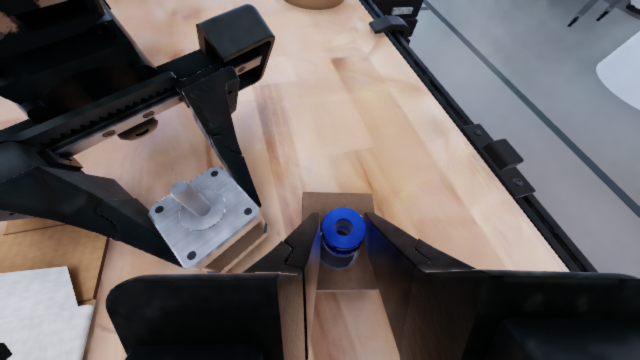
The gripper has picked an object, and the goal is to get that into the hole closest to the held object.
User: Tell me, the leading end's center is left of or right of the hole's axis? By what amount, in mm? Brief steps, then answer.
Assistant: Leading end at (342, 237), hole at (337, 245)
Gap along the axis ≈ 8.2 mm
Pushed straight in, it lands at (339, 241)
Its miss has a component of 2.3 px right
Scale that way ≈ 1.84 px/mm
Offset = 2.3 / 1.84 = 1.2 mm
Answer: Right, 1.2 mm

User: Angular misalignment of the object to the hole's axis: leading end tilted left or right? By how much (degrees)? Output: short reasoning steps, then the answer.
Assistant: Leading end at (342, 237)
10 mm back along its center line: (343, 230)
If it were straight, that would be at (345, 232)
The difference has a component of 2.3 px left
At about 2.11 px/mm, that's 2.3 / 2.11 = 1.1 mm
Its tail end leans asin(1.1 / 10) = 6° that way, so its leading end points right
Answer: Right, 6°

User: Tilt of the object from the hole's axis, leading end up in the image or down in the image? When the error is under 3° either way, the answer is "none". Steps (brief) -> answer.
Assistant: Leading end at (342, 237)
10 mm back along its center line: (343, 230)
If it were straight, that would be at (345, 232)
The difference has a component of 2.0 px up in the image
At about 2.12 px/mm, that's 2.0 / 2.12 = 0.9 mm
Its tail end leans asin(0.9 / 10) = 5° that way, so its leading end points down in the image
Answer: Down

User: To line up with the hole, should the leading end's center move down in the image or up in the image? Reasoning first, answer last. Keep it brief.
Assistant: Leading end at (342, 237), hole at (337, 245)
Gap along the axis ≈ 8.2 mm
Pushed straight in, it lands at (339, 241)
Its miss has a component of 4.3 px up in the image
Scale that way ≈ 1.89 px/mm
Offset = 4.3 / 1.89 = 2.3 mm
Answer: Down
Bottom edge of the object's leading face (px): (343, 257)
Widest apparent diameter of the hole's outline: 43 px
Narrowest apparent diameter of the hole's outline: 41 px
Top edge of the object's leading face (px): (341, 219)
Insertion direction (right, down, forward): [-0.08, 0.48, 0.87]
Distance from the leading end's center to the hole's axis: 2.6 mm
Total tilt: 8°
